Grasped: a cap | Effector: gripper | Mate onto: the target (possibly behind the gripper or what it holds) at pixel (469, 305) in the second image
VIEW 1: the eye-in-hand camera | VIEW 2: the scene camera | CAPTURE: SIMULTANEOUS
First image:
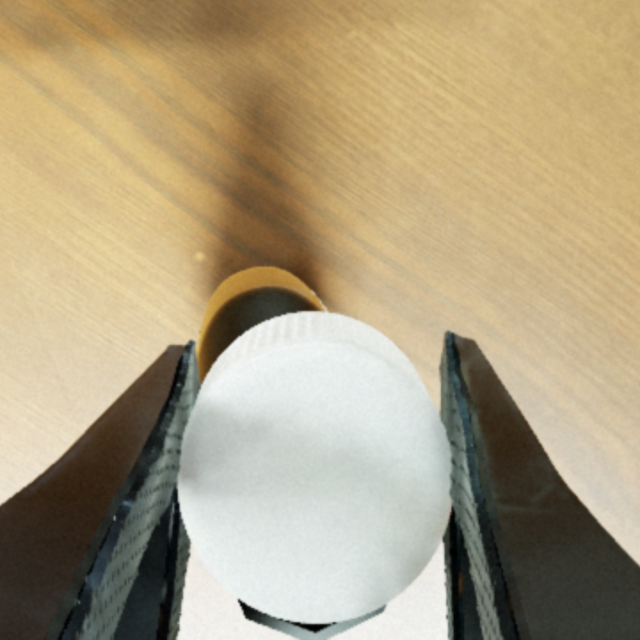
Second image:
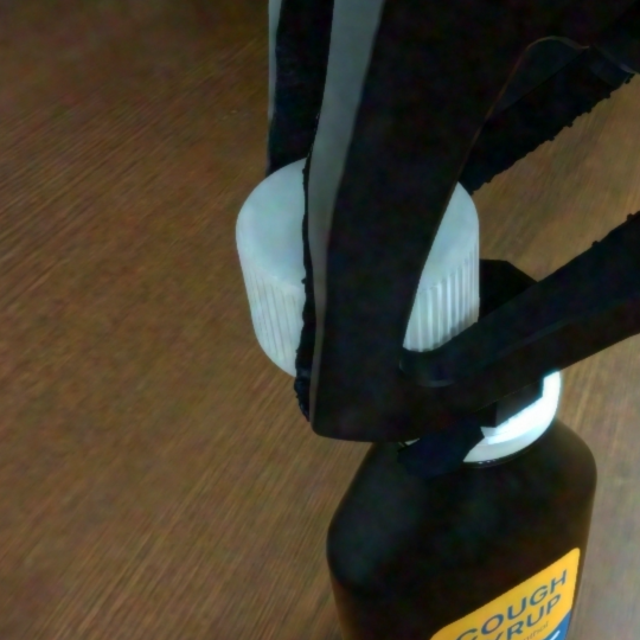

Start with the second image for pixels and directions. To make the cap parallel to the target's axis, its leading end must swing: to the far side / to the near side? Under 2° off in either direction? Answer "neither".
near side

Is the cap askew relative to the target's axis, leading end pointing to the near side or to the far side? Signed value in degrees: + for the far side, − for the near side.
5

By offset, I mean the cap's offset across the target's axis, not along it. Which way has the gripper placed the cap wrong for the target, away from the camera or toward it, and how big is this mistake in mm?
Toward the camera, 4.0 mm.
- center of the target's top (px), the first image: [315, 543]
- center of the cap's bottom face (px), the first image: [313, 434]
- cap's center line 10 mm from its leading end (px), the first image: [314, 461]
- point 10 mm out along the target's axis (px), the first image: [324, 582]
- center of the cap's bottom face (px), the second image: [368, 307]
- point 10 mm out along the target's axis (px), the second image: [470, 249]
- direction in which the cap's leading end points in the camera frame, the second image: [-0.07, 0.67, 0.74]
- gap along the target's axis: 3.7 mm
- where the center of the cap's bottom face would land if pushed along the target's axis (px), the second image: [370, 327]
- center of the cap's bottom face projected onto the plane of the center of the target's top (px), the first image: [310, 425]
